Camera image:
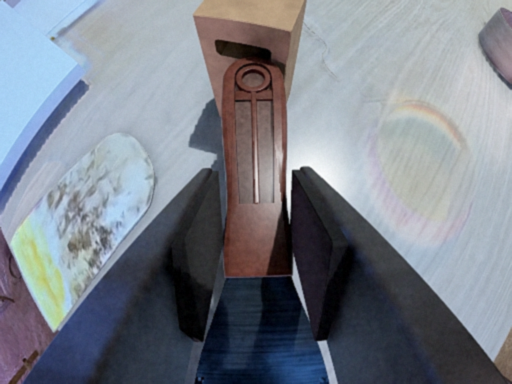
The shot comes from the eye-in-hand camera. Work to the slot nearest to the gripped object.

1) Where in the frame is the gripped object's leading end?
(252, 61)

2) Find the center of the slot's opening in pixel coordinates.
(242, 51)

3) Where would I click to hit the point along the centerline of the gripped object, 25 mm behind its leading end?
(253, 102)

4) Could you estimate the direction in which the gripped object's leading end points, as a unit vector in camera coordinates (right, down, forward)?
[-0.02, -0.97, 0.23]

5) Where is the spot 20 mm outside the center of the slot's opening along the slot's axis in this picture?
(227, 81)

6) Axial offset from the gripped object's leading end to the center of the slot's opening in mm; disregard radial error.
2 mm

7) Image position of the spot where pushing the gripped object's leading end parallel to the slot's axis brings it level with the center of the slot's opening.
(253, 59)

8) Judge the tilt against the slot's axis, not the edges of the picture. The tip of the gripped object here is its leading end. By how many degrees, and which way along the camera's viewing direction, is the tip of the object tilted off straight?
6.9° away from the camera

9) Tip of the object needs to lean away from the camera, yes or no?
No

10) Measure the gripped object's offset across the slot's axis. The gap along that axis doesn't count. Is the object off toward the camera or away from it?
away

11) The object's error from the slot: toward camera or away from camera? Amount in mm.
Away from camera, 2 mm.

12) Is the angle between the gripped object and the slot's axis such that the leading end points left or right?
left

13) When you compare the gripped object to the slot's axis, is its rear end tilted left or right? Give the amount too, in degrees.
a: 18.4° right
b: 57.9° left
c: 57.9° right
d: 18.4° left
a
